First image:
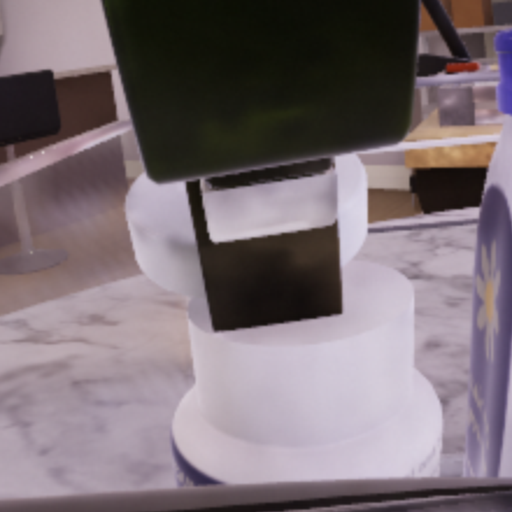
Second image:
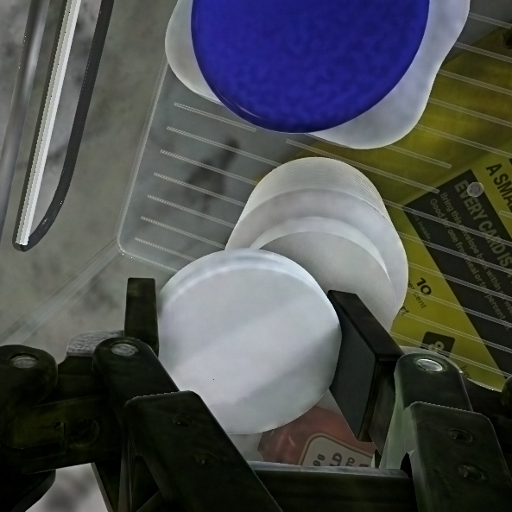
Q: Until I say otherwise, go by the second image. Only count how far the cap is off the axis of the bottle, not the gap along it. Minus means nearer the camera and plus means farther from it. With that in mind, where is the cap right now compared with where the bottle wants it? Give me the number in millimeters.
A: +6.7 mm
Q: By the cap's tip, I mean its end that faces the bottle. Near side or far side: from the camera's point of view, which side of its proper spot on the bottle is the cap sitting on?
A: Far side
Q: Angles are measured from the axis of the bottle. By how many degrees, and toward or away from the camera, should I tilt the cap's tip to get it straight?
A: 3 degrees, away from the camera.
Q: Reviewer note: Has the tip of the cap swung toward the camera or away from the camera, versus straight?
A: The tip has swung 3° toward the camera.
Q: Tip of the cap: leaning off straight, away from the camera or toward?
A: Toward
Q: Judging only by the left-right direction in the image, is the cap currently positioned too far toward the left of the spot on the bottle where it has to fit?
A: Yes
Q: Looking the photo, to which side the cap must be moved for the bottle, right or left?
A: Right
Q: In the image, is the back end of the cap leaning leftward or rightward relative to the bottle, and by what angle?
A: Rightward, 15°
